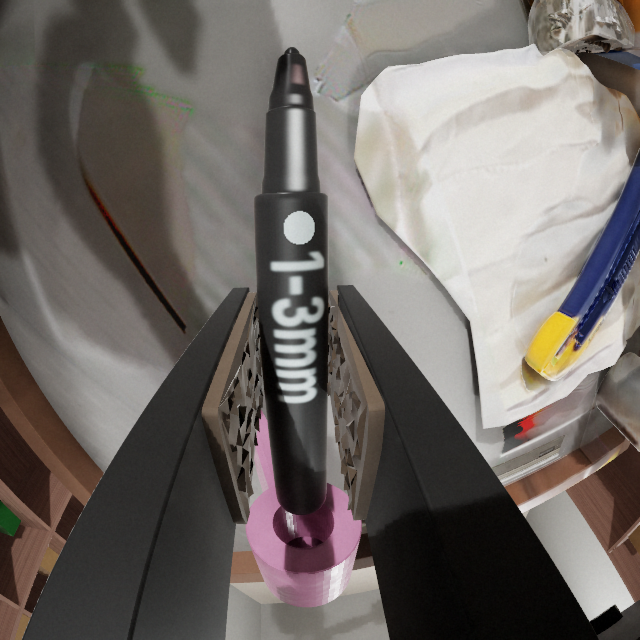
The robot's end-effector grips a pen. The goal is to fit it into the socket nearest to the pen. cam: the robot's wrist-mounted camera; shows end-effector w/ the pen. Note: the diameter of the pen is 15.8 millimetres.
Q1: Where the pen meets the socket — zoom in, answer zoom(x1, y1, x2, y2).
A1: zoom(150, 320, 420, 590)
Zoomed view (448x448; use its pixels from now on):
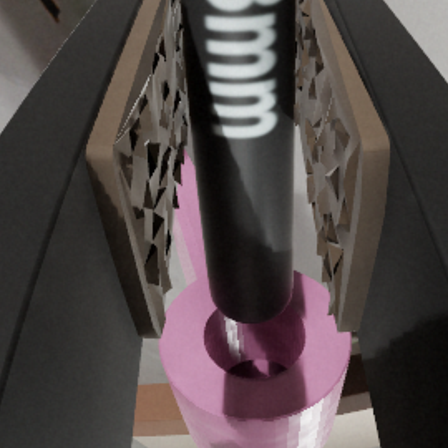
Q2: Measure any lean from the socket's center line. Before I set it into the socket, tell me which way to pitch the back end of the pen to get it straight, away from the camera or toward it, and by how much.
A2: Toward the camera by 6°
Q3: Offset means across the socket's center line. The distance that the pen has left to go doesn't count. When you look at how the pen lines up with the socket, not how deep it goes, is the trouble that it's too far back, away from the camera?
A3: Yes
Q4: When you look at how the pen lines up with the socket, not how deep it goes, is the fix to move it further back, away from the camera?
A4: No
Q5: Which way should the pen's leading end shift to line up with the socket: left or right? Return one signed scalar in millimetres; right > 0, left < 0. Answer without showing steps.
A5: 0.1
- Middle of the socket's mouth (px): x=254, y=335
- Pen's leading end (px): x=251, y=296
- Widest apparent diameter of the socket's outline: 102 px
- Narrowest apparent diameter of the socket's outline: 83 px
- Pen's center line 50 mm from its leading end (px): x=240, y=67
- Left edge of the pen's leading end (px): x=212, y=297
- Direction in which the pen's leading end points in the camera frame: [0.00, 0.95, 0.31]
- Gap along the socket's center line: 2.6 mm
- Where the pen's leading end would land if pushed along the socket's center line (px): x=252, y=303
